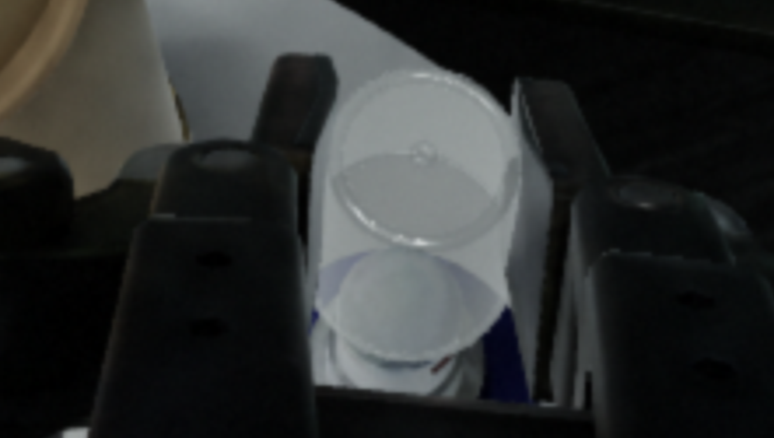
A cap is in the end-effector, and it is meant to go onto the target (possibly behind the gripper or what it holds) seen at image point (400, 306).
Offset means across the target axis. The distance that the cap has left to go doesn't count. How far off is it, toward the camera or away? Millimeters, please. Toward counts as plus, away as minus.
-1.9 mm
